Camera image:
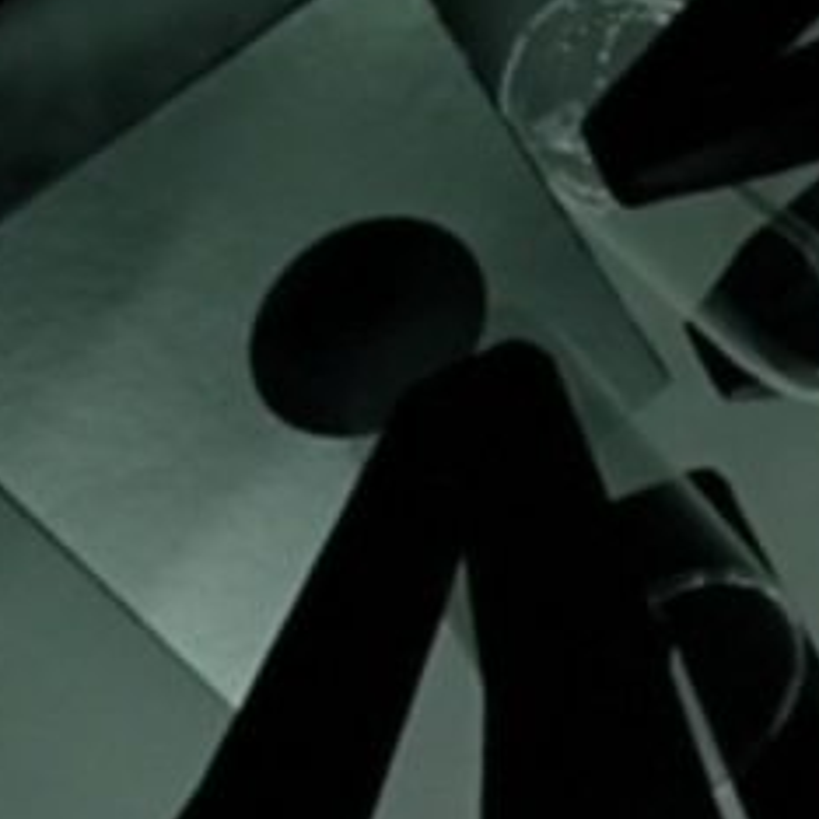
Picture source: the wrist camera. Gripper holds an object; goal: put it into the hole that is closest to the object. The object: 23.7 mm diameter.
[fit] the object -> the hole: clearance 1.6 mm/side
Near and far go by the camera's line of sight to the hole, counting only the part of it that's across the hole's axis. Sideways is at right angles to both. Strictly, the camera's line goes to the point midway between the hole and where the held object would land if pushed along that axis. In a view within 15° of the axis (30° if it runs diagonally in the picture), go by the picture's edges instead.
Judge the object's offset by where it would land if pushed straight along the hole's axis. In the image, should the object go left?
Yes
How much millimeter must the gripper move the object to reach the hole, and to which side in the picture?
3 mm to the left
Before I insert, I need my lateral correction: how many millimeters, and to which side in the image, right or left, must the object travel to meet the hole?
3 mm, left
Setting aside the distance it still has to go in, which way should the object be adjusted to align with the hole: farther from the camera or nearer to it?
Farther
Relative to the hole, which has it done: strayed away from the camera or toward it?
toward
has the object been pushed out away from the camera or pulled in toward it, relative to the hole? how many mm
pulled in toward the camera, 3 mm
